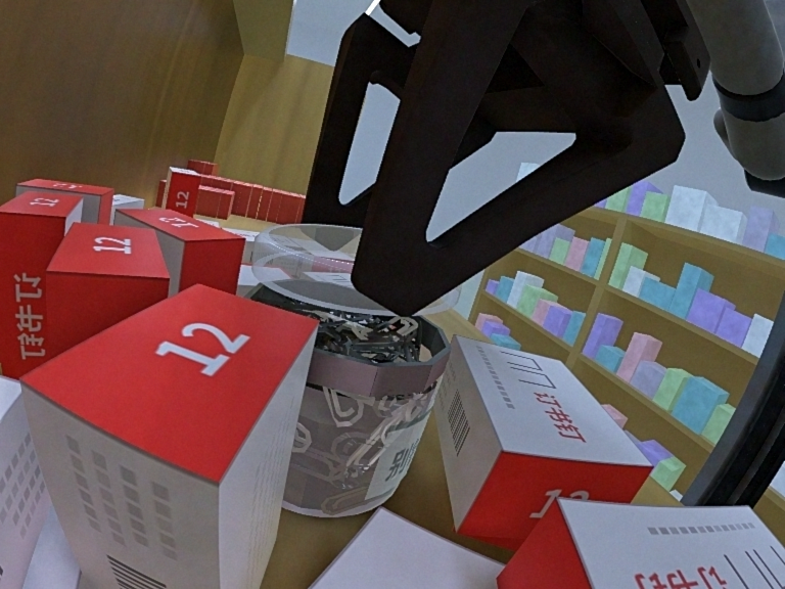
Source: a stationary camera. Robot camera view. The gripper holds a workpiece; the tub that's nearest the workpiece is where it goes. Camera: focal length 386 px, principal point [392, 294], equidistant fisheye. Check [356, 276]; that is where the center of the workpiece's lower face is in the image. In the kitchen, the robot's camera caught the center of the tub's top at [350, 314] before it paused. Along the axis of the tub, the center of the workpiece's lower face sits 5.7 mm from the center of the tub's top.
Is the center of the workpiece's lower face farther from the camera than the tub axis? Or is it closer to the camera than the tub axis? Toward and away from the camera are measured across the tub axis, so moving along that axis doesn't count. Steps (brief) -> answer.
Bottom at [356, 276], tub at [350, 314]
Gap along the axis ≈ 5.7 mm
Pushed straight on, it lands at [351, 295]
Its miss has a component of 18.0 px farther from the camera
Scale that way ≈ 1.18 px/mm
Offset = 18.0 / 1.18 = 15.3 mm
Answer: Farther
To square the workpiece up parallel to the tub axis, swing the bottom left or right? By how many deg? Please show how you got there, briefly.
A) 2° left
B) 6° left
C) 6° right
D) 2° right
Bottom at [356, 276]
10 mm back along its center line: [362, 239]
If it were straight, that would be at [366, 240]
The difference has a component of 4.0 px left
At about 3.82 px/mm, that's 4.0 / 3.82 = 1.0 mm
Its upper end leans asin(1.0 / 10) = 6° that way, so its bottom points right
Answer: B
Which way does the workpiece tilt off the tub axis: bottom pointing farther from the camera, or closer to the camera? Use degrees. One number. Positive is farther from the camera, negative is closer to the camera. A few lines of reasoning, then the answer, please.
If it were straight, the workpiece would be seen about 77° from end-on
It's seen about 75° from end-on
Its upper end leans 77 - 75 = 2° closer to the camera, so its bottom points farther from the camera
Answer: 2
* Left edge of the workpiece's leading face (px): [257, 260]
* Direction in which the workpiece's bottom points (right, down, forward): [-0.17, 0.94, 0.29]
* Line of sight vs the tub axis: 71°
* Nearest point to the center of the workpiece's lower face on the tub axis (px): [356, 291]
